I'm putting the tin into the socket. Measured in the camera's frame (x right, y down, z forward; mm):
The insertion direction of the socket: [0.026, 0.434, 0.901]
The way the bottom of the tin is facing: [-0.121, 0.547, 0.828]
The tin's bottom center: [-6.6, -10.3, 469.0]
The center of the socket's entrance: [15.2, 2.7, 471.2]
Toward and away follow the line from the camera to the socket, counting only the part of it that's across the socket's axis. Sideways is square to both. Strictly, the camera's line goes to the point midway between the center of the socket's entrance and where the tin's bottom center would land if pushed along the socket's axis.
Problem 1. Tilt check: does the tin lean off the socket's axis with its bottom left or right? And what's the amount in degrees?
Left, 9°
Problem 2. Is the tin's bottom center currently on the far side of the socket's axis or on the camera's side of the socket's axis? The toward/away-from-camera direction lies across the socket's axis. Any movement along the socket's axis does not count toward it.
Far side
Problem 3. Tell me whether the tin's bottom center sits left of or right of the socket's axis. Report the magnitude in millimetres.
Left, 21.2 mm
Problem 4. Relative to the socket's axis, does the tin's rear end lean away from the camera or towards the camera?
Away
